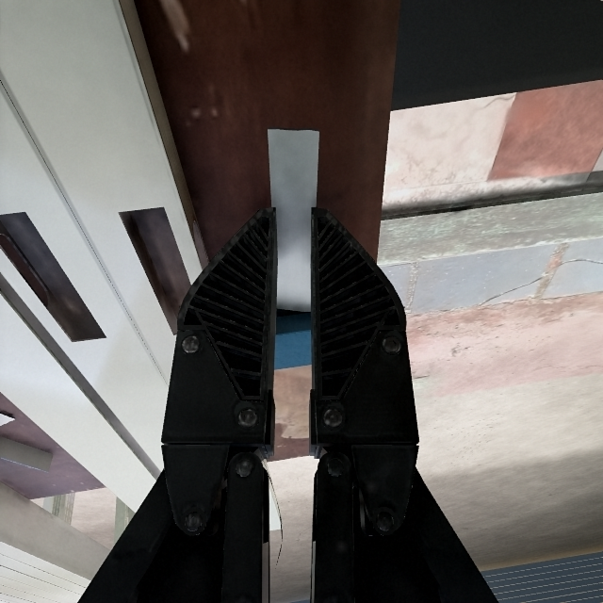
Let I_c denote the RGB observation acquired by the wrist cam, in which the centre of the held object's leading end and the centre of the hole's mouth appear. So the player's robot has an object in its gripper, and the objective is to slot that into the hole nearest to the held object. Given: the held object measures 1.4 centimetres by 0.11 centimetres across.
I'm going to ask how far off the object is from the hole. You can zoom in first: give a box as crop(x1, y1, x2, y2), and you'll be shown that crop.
crop(220, 220, 350, 350)
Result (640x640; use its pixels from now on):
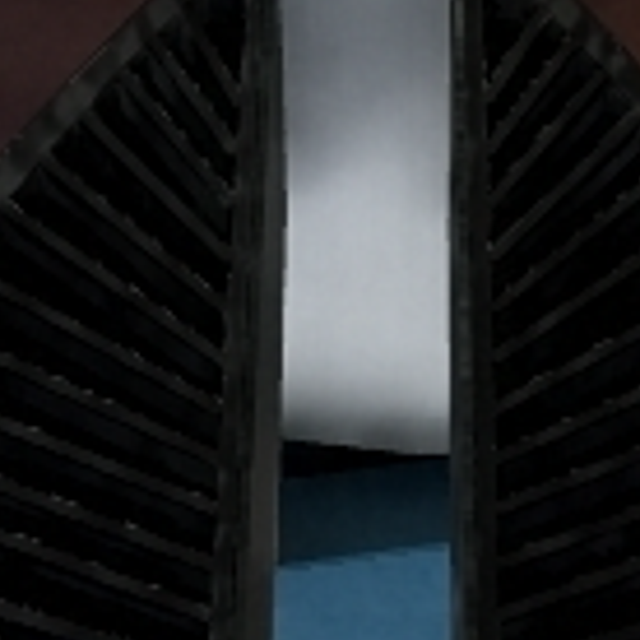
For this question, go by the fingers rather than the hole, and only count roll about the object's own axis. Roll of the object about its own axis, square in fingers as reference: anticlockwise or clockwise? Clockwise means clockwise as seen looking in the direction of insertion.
clockwise
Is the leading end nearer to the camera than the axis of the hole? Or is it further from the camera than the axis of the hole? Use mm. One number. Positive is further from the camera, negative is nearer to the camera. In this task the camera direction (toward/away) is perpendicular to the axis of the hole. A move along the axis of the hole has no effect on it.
-0.4
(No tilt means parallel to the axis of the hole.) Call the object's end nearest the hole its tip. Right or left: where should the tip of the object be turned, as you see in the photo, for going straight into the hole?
right
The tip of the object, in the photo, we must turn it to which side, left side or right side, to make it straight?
right
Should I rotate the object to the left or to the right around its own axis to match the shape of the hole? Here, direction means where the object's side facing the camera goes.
right
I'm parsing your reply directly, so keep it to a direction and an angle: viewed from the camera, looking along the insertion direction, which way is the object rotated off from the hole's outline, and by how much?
clockwise 13.1°
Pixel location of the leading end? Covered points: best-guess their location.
(367, 444)
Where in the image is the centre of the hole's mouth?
(369, 456)
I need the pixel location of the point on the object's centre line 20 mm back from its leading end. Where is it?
(367, 270)
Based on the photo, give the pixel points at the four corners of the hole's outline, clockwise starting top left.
(275, 457), (459, 432), (463, 455), (277, 480)
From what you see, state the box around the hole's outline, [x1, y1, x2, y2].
[275, 432, 463, 480]
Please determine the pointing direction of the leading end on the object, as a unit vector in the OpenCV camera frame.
[-0.01, 0.66, 0.75]
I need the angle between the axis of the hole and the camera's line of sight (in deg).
40.5
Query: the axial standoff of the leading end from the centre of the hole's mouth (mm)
2.0
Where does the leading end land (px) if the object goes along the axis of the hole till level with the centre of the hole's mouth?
(369, 460)
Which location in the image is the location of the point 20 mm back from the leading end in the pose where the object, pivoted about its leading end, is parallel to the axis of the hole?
(348, 270)
